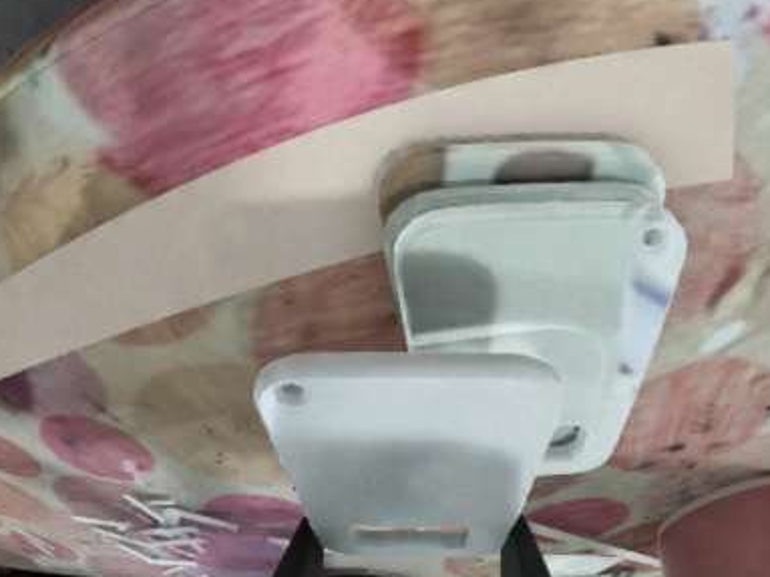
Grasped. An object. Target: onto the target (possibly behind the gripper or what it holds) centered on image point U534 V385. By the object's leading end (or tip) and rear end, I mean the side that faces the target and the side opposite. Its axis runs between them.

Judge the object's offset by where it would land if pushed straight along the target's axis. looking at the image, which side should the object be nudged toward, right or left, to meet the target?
right
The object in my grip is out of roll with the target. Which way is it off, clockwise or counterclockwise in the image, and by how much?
Clockwise, by 5.5°.
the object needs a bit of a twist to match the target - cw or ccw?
ccw
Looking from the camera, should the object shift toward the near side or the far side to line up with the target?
Near side
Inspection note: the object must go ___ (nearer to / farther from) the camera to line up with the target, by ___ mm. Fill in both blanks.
Nearer to, 3.0 mm
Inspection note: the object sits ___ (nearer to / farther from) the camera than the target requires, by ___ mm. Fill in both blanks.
Farther from, 3.0 mm
